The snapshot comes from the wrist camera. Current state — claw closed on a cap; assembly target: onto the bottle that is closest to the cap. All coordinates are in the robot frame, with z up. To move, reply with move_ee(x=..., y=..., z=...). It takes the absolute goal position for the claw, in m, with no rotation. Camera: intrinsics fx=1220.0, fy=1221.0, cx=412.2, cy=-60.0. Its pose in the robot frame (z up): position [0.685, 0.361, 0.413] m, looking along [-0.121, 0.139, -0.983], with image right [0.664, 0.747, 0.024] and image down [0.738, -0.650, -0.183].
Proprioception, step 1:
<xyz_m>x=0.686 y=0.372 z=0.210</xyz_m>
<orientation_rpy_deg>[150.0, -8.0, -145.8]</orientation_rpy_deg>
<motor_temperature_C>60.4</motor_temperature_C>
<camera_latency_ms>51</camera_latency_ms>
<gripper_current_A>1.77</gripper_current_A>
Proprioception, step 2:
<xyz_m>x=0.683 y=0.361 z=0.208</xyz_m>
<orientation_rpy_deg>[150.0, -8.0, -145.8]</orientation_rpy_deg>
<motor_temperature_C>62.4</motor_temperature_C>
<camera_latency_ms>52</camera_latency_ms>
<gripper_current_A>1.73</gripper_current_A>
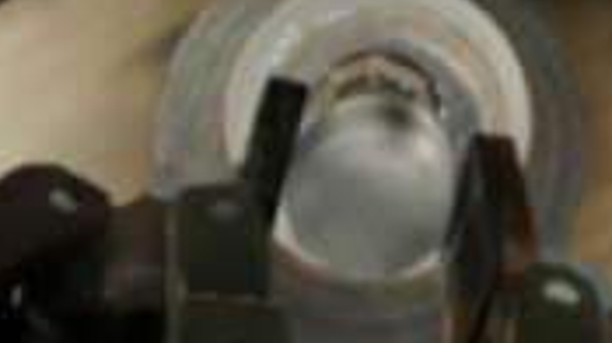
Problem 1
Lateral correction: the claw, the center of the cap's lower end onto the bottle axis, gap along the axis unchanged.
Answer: move_ee(x=0.677, y=0.367, z=0.208)

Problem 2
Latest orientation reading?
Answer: [150.0, -8.0, -145.8]

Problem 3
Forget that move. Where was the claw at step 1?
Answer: x=0.686 y=0.372 z=0.210
